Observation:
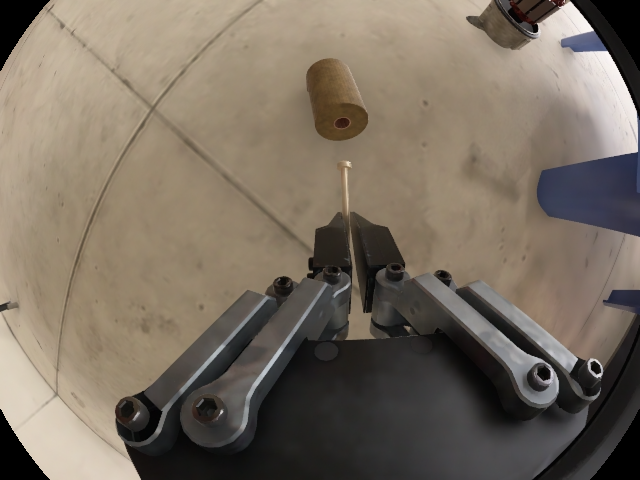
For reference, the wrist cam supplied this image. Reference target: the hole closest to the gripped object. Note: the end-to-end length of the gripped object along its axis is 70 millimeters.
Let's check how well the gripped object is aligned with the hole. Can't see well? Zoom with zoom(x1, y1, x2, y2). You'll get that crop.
zoom(250, 90, 410, 250)
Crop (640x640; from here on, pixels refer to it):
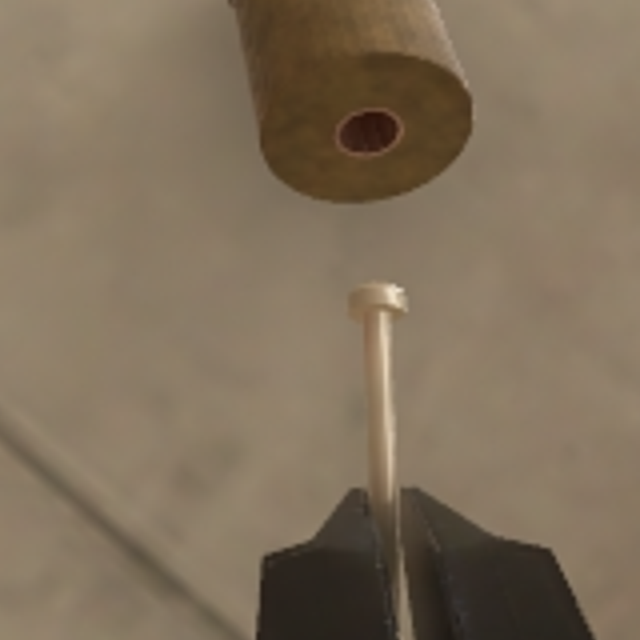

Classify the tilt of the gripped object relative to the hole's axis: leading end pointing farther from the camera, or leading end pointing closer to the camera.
closer

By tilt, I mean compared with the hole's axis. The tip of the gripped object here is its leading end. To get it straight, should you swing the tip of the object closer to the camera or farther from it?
farther

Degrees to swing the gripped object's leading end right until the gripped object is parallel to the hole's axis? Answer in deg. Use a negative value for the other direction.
-10

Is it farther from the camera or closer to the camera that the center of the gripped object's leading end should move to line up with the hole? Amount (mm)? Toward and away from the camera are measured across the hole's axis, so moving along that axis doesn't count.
closer, 7.2 mm

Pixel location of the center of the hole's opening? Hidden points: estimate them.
(369, 133)

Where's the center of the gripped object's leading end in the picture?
(375, 290)

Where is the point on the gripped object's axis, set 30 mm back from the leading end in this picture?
(383, 504)

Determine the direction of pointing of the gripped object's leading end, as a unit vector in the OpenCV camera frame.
[-0.01, -1.00, 0.09]

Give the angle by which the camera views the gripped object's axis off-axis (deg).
67°

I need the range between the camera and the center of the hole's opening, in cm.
14.8 cm

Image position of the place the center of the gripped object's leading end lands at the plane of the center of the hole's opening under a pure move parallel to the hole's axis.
(346, 172)

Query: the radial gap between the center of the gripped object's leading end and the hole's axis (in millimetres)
8.6 mm
